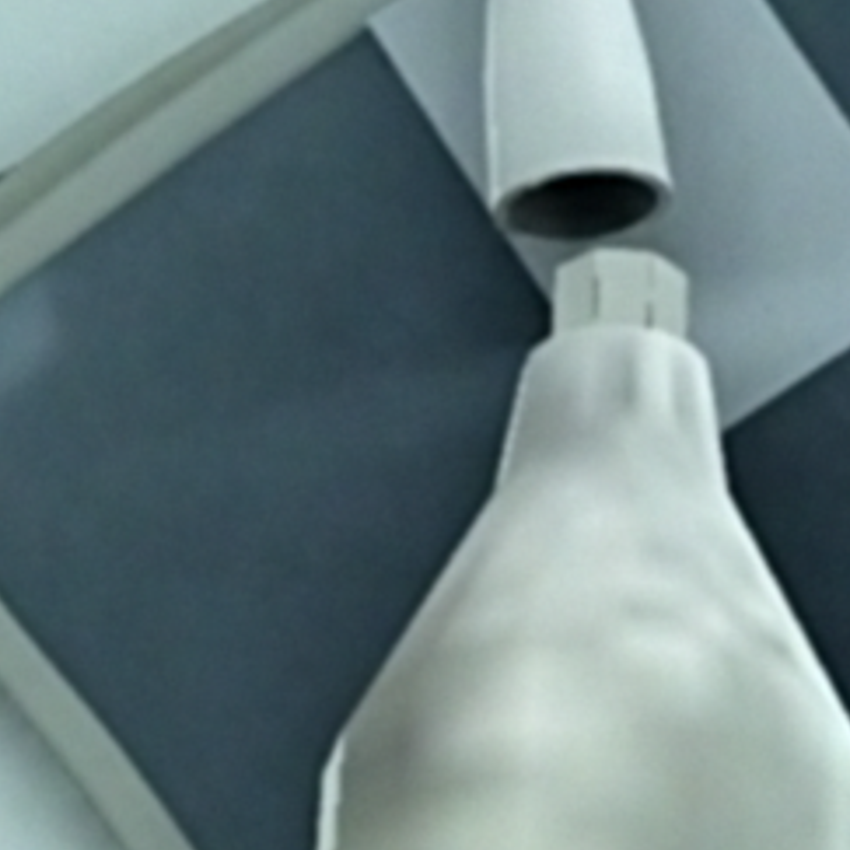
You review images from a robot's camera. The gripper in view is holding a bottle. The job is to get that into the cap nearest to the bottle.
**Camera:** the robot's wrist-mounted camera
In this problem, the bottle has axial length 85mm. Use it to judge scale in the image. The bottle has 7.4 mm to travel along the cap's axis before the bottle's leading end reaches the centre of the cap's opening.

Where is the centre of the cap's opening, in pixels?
(582, 207)

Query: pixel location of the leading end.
(620, 286)

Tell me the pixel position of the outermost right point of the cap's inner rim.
(659, 197)

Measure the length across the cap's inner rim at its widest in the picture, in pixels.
155

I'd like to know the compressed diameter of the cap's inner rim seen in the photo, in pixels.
64

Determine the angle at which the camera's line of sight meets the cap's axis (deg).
65.9

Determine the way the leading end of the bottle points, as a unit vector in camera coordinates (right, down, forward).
[0.05, -0.91, 0.41]

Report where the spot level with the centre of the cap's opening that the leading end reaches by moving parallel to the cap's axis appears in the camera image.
(610, 206)

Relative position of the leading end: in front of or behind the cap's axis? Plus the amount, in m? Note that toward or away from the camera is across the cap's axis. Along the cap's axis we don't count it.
0.0007 m behind

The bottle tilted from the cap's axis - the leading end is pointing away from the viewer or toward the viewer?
away

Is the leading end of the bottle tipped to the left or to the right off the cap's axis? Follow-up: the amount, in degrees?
7.6 degrees right

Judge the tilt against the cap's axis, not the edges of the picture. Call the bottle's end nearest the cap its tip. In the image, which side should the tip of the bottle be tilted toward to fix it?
Left

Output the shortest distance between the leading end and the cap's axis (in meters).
0.0026
